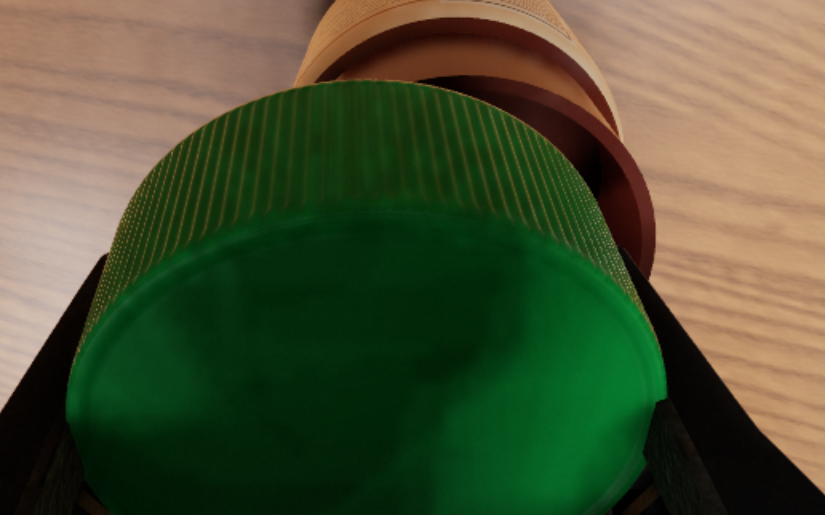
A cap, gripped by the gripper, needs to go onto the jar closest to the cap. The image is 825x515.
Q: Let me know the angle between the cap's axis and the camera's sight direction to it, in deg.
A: 42.3 degrees
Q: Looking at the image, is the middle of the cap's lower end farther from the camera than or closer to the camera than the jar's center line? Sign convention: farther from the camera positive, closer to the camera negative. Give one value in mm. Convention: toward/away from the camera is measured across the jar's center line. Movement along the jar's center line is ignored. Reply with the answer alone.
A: -1.1
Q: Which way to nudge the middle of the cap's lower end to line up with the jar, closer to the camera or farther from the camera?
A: farther
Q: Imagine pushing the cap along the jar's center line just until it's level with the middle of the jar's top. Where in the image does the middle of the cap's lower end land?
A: (365, 256)
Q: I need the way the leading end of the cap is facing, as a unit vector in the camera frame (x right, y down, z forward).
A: [-0.03, -0.59, 0.81]
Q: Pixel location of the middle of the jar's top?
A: (457, 261)
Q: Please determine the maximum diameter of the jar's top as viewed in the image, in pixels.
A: 388 px
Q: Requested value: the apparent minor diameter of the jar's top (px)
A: 328 px
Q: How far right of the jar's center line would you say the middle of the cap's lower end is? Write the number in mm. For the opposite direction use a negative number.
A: -13.8
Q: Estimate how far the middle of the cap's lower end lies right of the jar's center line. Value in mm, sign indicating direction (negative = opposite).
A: -13.8
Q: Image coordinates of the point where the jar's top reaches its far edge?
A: (454, 407)
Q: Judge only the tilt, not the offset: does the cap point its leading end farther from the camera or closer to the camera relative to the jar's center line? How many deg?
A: closer, 7.1 degrees
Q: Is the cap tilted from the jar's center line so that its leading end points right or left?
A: left
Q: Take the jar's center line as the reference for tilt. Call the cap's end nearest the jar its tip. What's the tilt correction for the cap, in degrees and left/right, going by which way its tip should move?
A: 4.4° right
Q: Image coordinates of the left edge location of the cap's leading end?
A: (118, 316)
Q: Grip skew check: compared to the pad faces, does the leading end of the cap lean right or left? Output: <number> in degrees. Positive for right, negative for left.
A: -0.9
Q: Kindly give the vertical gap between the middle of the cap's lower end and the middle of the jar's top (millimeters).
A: 11.9 mm
